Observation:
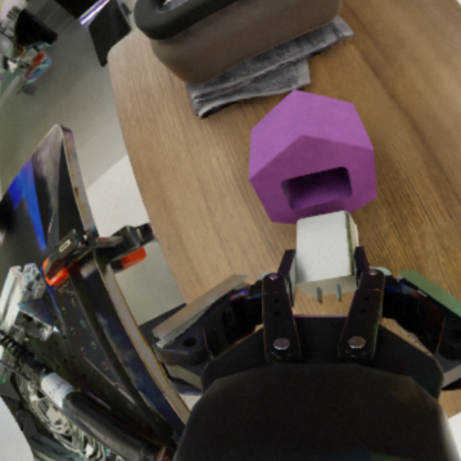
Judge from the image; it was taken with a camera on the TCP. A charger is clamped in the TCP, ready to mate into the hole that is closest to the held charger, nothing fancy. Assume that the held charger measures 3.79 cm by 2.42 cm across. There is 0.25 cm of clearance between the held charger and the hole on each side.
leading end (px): [327, 224]
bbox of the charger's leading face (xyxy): [297, 209, 356, 237]
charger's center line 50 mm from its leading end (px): [328, 290]
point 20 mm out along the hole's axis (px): [322, 213]
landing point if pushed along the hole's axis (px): [325, 216]
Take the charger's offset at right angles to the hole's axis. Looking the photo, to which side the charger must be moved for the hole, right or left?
Left
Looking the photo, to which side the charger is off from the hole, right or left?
Right
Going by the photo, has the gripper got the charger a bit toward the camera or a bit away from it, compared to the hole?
A bit away from the camera, 29 mm.
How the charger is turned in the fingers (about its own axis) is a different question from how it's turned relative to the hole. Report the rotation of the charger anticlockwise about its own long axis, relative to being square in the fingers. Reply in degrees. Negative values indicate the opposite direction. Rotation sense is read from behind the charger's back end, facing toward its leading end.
17
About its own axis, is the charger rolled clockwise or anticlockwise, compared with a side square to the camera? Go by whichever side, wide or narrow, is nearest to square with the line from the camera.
anticlockwise
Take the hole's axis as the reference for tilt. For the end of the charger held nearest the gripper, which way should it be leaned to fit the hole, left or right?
right
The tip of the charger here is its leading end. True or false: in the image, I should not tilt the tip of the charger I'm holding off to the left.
False
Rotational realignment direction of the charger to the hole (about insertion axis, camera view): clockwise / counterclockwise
clockwise
